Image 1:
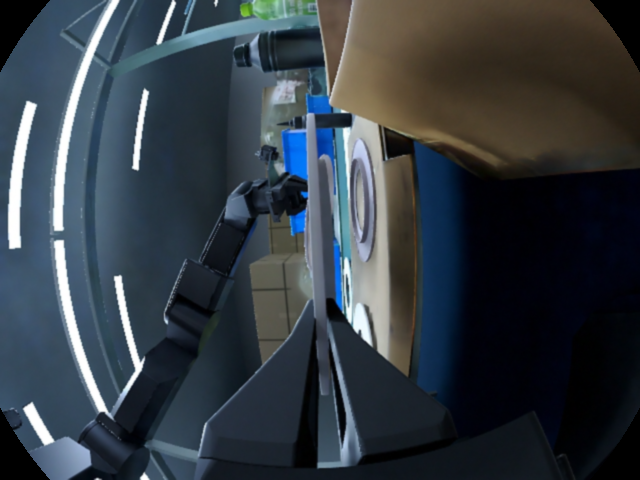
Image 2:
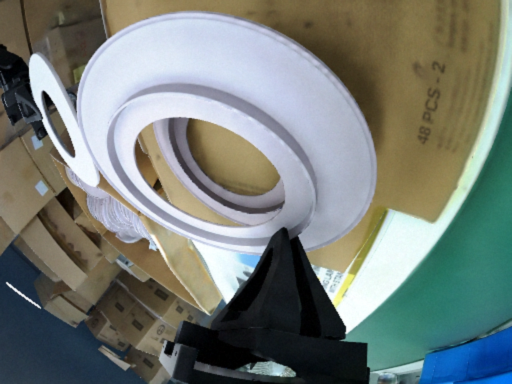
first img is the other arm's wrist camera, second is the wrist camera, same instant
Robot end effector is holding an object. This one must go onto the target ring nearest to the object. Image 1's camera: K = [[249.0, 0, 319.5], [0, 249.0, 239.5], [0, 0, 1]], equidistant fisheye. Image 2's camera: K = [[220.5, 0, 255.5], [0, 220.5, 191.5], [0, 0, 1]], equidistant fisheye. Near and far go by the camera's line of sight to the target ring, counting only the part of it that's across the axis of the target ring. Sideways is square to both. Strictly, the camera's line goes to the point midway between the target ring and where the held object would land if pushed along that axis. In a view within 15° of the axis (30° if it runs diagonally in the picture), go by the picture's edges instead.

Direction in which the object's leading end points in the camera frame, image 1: [0.97, 0.12, -0.19]
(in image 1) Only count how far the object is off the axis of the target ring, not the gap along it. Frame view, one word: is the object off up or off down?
down
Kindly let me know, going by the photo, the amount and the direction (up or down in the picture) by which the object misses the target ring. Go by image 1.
Down, 19.9 mm
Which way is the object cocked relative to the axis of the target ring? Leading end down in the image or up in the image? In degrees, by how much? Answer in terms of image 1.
Down, 9°
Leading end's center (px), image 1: (323, 214)
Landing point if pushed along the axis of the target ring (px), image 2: (244, 142)
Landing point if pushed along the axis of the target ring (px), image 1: (354, 212)
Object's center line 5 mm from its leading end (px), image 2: (201, 189)
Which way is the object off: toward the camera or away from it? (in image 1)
Away from the camera, 20.2 mm.
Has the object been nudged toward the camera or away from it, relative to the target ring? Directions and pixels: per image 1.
Away from it
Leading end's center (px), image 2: (204, 183)
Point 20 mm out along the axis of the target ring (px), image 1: (343, 200)
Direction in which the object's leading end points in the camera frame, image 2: [0.23, -0.78, 0.59]
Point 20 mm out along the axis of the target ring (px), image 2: (211, 170)
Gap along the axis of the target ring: 52.5 mm
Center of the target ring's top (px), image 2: (224, 157)
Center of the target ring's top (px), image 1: (355, 200)
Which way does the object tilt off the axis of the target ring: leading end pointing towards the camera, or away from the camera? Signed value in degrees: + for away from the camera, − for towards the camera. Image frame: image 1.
-12
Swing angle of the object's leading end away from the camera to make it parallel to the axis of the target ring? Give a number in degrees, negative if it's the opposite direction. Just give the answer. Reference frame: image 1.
12
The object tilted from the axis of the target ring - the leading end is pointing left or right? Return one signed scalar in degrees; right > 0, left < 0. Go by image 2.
-15
